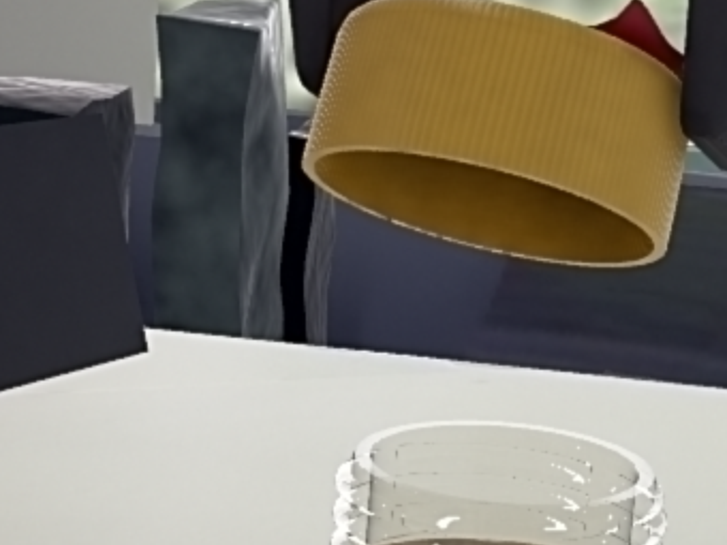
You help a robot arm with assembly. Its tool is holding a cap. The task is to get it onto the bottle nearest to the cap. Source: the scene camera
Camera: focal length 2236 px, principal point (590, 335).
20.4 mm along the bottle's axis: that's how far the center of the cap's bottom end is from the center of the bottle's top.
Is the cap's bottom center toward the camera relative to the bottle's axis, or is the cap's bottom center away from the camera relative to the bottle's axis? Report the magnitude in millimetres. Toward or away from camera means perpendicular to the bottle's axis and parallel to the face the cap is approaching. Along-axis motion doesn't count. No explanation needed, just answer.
away, 0.9 mm
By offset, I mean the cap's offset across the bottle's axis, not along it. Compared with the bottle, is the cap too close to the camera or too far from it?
Too far
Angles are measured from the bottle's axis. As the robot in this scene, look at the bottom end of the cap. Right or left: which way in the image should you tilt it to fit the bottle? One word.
right
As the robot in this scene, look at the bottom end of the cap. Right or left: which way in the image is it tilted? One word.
left
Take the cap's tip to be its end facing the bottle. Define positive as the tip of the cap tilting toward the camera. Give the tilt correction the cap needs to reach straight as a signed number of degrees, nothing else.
-23
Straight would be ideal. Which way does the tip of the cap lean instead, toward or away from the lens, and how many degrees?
Toward the lens, 23°
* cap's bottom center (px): (483, 209)
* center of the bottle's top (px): (505, 460)
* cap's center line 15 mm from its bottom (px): (526, 34)
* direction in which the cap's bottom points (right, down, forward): [-0.22, 0.96, -0.18]
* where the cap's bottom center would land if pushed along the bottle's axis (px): (466, 454)
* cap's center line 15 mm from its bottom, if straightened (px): (497, 21)
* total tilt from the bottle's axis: 25 deg
